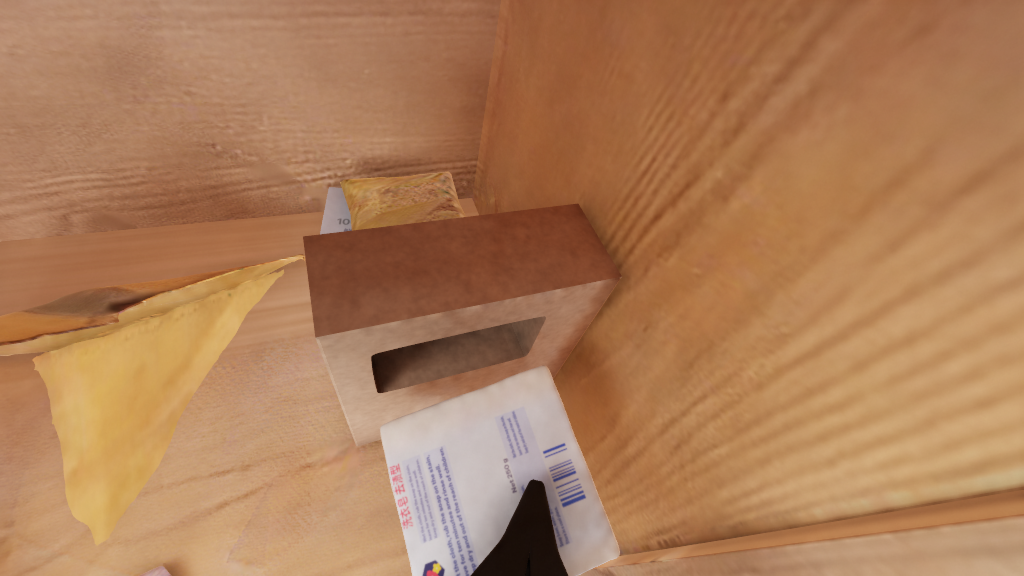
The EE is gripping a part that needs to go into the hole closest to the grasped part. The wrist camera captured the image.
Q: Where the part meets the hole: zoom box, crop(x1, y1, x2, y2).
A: crop(290, 260, 590, 560)
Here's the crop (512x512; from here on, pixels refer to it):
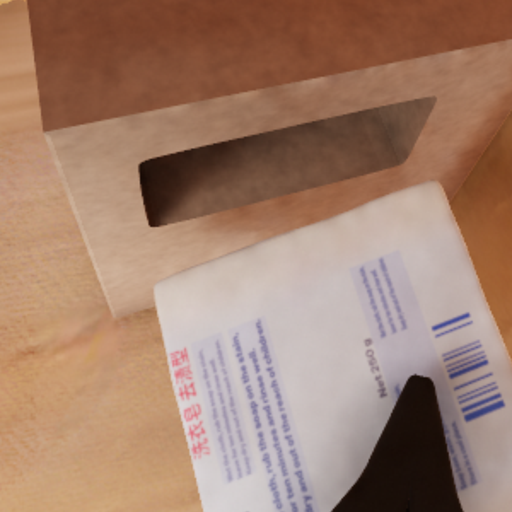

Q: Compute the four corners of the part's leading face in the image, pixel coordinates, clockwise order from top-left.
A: x=148, y=279, x=433, y=172, x=427, y=200, x=191, y=290

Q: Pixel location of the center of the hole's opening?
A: x=291, y=162

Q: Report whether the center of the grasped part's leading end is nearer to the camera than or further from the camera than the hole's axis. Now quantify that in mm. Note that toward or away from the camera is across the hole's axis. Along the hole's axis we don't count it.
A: 10.3 mm further

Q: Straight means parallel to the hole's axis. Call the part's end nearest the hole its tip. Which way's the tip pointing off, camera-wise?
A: Toward the camera.

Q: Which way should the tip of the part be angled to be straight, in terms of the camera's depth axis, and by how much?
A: Away from the camera, 8.3°

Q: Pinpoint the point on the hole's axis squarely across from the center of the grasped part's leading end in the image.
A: x=309, y=219

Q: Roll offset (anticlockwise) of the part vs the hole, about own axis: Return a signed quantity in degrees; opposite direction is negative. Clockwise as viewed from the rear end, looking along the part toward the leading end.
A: 16.2

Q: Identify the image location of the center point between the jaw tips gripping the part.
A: x=417, y=394

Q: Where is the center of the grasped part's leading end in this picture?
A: x=303, y=235

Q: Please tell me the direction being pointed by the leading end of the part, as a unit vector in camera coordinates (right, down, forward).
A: [-0.35, -0.86, 0.37]
